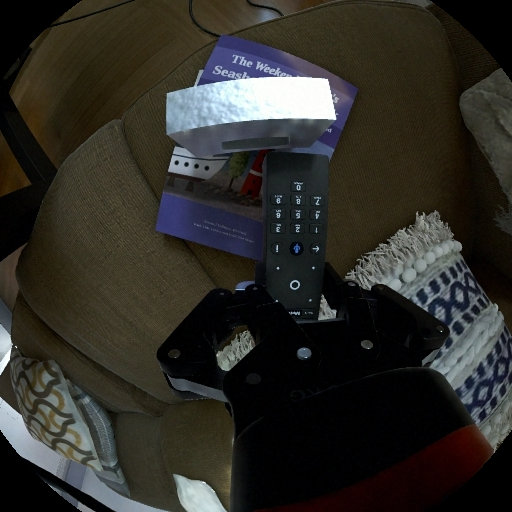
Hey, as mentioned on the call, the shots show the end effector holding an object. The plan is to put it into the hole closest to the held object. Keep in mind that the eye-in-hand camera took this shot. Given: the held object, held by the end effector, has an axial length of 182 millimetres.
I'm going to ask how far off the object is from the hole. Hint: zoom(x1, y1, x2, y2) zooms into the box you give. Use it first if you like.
zoom(110, 90, 390, 370)
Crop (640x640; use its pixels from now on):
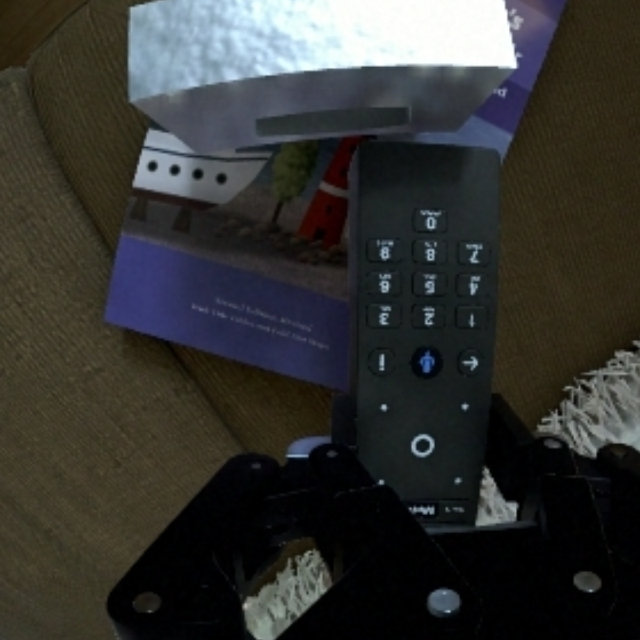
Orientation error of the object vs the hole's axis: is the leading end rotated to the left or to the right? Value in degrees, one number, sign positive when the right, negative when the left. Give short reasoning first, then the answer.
Leading end at (424, 148)
50 mm back along its center line: (423, 303)
If it were straight, that would be at (437, 303)
The difference has a component of 13.9 px to the left
At about 3.12 px/mm, that's 13.9 / 3.12 = 4.5 mm
Its rear end leans asin(4.5 / 50) = 5° that way, so its leading end points to the right
Final answer: 5
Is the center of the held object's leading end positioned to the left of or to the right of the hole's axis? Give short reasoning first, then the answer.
Leading end at (424, 148), hole at (333, 121)
Gap along the axis ≈ 8.9 mm
Pushed straight in, it lands at (421, 122)
Its miss has a component of 87.9 px to the right
Scale that way ≈ 3.24 px/mm
Offset = 87.9 / 3.24 = 27.1 mm
Final answer: Right
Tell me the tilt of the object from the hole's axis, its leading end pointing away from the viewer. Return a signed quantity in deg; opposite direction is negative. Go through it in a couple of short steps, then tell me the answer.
If it were straight, the object would be seen about 77° from end-on
It's seen about 77° from end-on
Its rear end leans 77 - 77 = 0°
Final answer: 0
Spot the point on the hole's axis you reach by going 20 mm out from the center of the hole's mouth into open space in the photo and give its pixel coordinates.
(339, 184)
